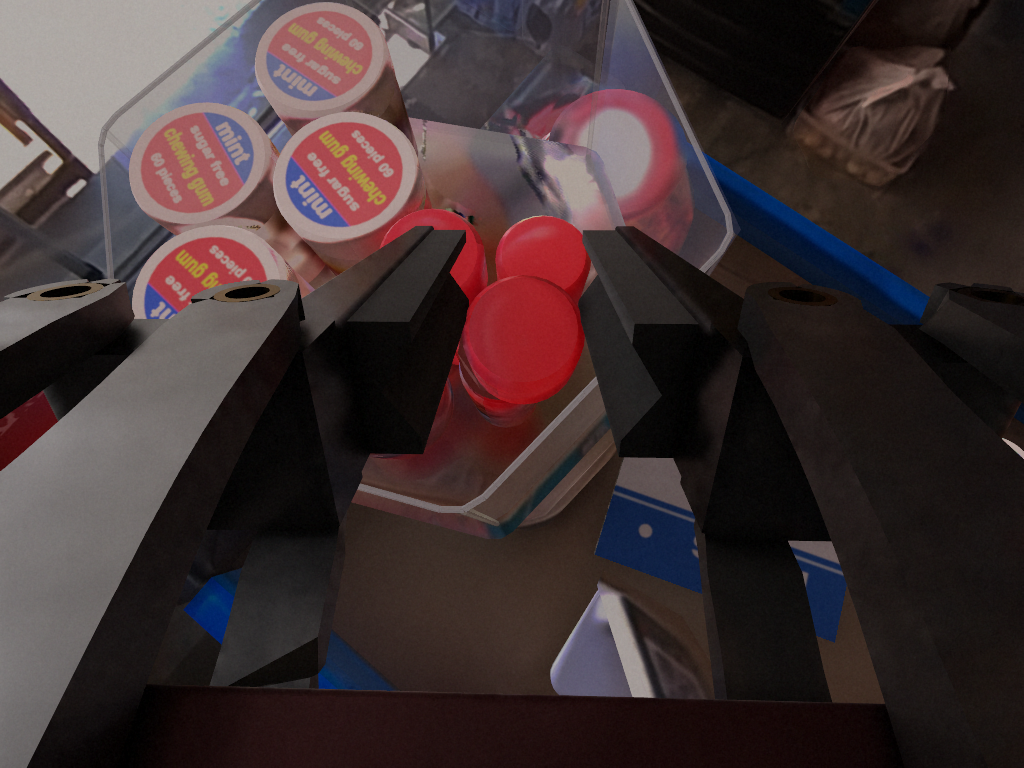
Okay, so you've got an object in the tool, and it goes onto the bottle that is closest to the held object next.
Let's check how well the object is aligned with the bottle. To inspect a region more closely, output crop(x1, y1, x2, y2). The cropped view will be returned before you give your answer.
crop(390, 200, 650, 460)
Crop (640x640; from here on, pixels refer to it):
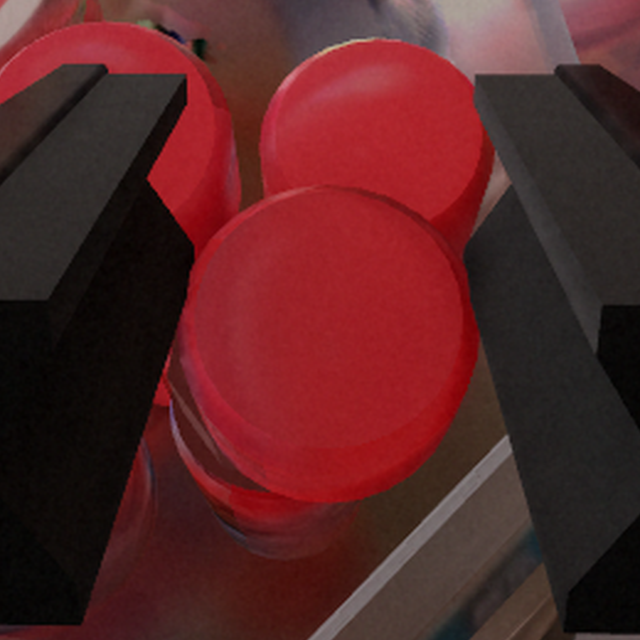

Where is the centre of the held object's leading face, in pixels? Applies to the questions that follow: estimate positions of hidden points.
x=327, y=372

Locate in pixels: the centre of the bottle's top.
x=266, y=354

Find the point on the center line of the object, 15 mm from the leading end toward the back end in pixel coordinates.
x=328, y=331

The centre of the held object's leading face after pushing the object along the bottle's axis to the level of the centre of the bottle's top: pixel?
x=327, y=391

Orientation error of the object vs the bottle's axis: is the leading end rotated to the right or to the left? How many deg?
0°

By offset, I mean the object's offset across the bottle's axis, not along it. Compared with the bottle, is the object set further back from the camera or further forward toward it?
Further forward

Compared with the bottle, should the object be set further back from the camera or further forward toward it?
Further back

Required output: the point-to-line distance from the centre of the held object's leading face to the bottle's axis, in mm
8.3 mm
